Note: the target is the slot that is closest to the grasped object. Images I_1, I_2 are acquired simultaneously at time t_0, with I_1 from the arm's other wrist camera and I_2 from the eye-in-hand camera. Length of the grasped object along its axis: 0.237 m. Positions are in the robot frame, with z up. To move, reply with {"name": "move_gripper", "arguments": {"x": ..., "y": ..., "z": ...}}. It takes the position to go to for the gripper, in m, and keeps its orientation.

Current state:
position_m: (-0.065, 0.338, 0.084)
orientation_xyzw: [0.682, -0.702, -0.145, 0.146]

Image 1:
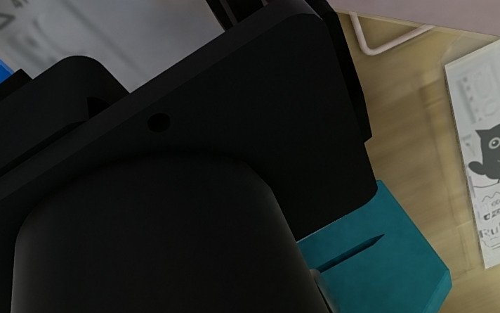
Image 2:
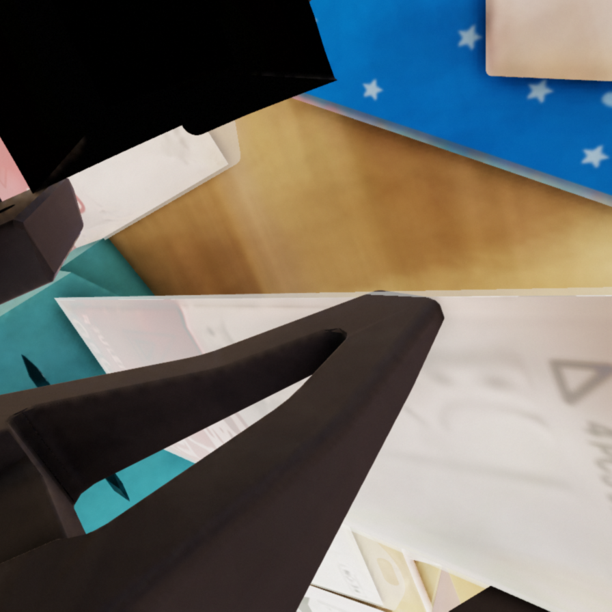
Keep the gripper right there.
{"name": "move_gripper", "arguments": {"x": -0.065, "y": 0.338, "z": 0.084}}
